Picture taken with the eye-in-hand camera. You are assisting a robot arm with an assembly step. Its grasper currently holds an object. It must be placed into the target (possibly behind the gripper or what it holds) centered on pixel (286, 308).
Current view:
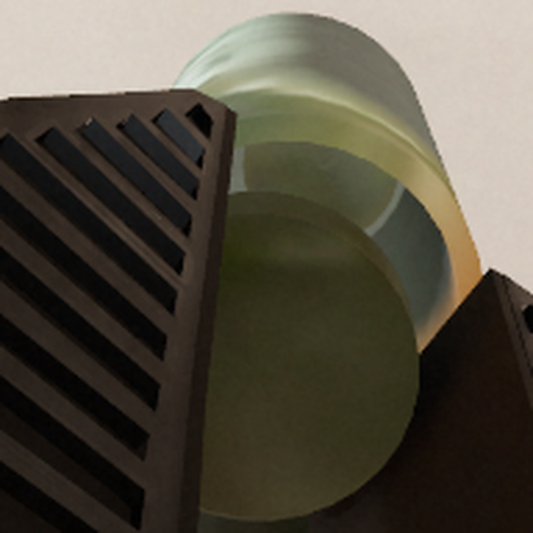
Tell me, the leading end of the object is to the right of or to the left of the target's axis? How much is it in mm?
2.4 mm left
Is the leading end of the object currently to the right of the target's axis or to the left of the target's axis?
left
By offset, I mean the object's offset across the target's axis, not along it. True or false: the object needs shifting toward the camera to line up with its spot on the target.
False
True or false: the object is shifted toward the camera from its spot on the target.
True
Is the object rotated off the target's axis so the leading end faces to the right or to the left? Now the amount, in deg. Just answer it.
0.3° right
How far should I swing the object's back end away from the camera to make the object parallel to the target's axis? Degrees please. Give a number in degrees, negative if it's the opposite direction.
-1.6
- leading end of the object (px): (258, 338)
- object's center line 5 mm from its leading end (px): (256, 363)
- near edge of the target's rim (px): (297, 139)
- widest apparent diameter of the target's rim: 345 px
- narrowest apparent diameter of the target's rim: 326 px
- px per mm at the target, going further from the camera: 10.0
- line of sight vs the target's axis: 20.6°
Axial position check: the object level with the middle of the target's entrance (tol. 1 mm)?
no
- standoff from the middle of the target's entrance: 16.0 mm
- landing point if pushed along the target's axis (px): (264, 274)
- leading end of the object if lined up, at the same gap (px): (284, 377)
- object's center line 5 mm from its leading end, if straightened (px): (256, 362)
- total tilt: 1.6°
